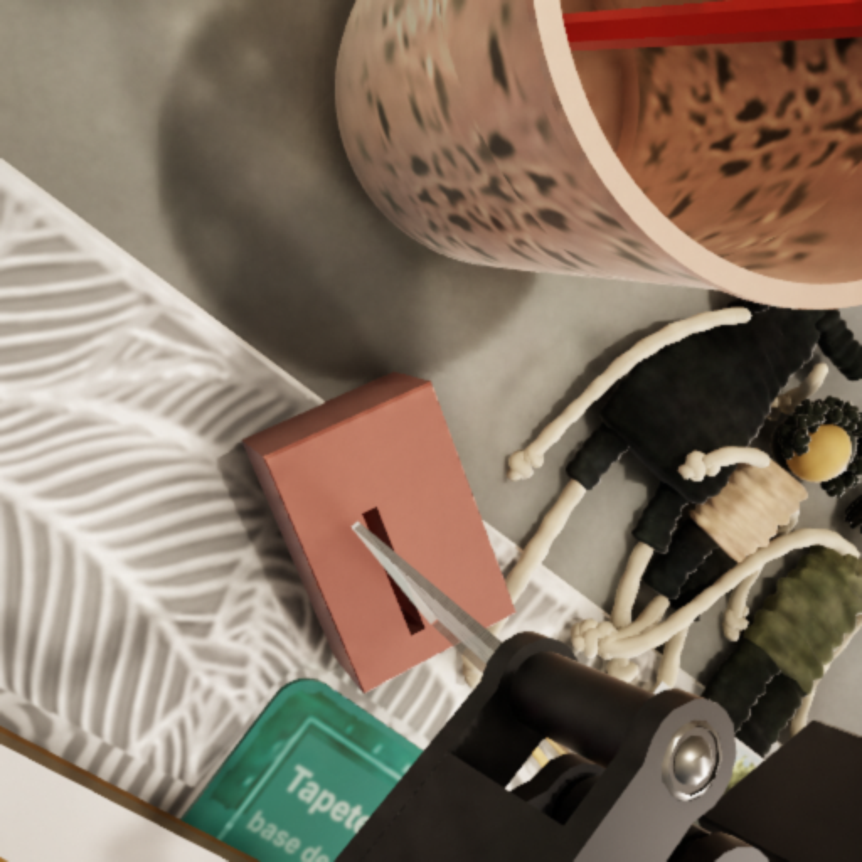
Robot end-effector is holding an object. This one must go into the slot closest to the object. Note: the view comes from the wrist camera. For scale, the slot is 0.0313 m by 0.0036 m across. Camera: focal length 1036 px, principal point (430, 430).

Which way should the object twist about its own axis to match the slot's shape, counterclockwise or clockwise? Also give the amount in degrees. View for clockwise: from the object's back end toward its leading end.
16 deg clockwise
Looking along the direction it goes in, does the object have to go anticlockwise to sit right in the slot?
No
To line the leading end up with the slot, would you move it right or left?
Right
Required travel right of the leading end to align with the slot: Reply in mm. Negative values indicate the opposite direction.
1.6
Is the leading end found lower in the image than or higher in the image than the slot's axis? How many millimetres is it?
1.3 mm higher
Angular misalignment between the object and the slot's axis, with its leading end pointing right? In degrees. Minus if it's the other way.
1
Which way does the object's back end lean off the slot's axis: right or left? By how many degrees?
1 deg left
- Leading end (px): (391, 570)
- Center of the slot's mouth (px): (394, 572)
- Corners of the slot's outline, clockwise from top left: (361, 513), (376, 506), (425, 628), (411, 635)
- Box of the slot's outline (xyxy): [361, 506, 425, 635]
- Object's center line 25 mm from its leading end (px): (428, 603)
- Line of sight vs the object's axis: 23 deg
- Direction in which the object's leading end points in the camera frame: [-0.33, -0.14, 0.93]
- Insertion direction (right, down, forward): [-0.35, -0.14, 0.93]
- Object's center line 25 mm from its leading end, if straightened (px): (431, 603)
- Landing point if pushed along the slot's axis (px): (387, 567)
